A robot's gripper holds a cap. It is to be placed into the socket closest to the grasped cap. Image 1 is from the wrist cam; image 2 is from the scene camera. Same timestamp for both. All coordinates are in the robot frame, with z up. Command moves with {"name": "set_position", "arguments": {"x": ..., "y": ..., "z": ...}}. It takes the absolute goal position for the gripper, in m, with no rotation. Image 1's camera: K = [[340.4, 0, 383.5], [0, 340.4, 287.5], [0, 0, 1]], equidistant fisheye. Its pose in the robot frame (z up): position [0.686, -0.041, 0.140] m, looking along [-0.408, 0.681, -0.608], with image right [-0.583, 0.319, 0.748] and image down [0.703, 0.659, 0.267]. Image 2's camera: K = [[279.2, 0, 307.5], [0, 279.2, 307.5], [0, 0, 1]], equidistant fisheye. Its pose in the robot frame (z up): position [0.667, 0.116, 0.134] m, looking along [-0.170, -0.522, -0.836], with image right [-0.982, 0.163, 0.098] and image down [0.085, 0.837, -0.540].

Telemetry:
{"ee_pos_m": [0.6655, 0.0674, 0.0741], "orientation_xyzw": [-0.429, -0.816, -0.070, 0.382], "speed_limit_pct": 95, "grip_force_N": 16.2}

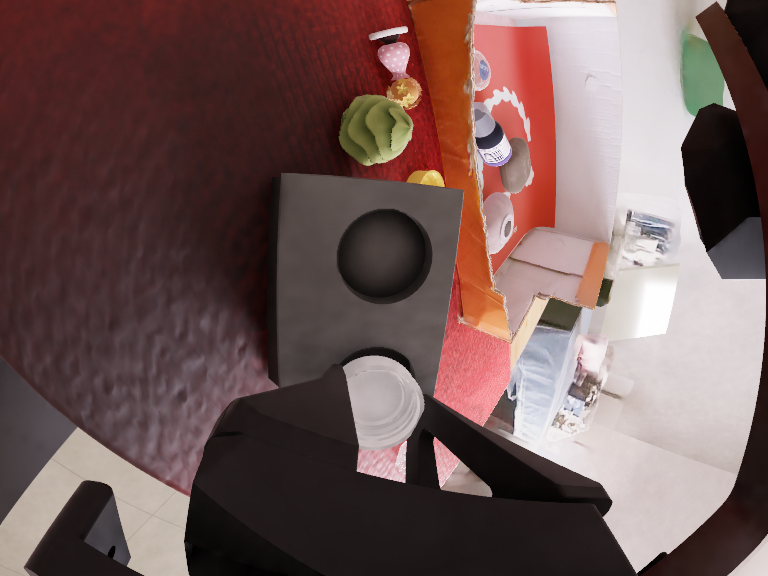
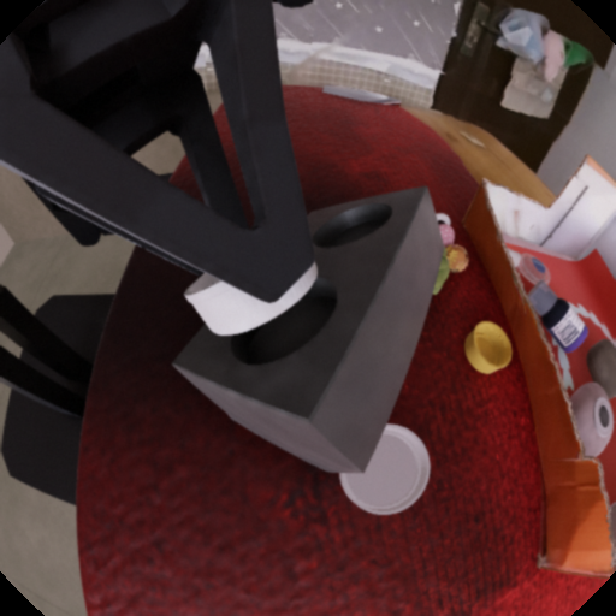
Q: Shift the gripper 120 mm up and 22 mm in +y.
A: {"name": "set_position", "arguments": {"x": 0.6655, "y": 0.0894, "z": 0.1941}}
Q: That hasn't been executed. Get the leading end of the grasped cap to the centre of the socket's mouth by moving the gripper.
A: {"name": "set_position", "arguments": {"x": 0.6614, "y": 0.0704, "z": 0.0702}}
